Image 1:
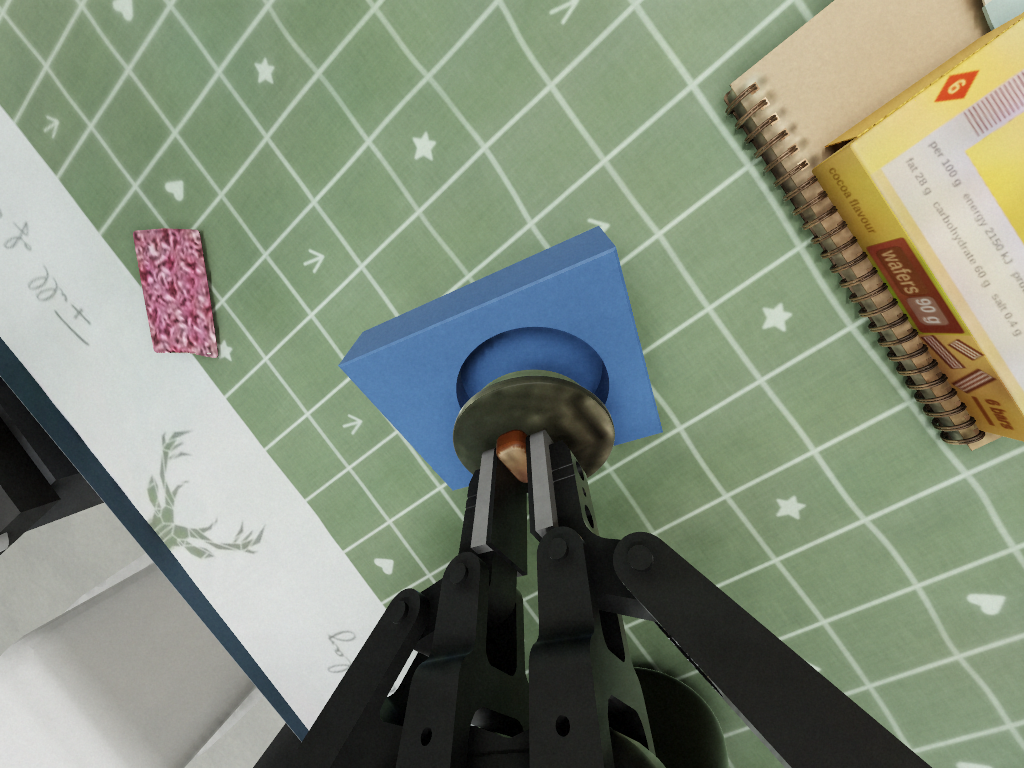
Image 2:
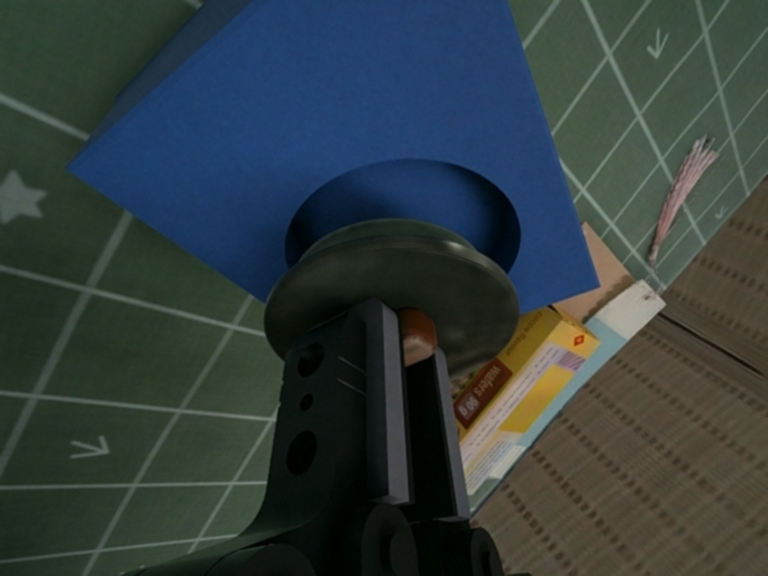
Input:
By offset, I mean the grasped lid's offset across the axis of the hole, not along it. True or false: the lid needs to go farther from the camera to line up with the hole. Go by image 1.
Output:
False
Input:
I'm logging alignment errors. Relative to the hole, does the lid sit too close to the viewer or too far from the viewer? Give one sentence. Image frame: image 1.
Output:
It sits too far from the viewer.
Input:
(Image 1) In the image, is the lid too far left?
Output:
Yes
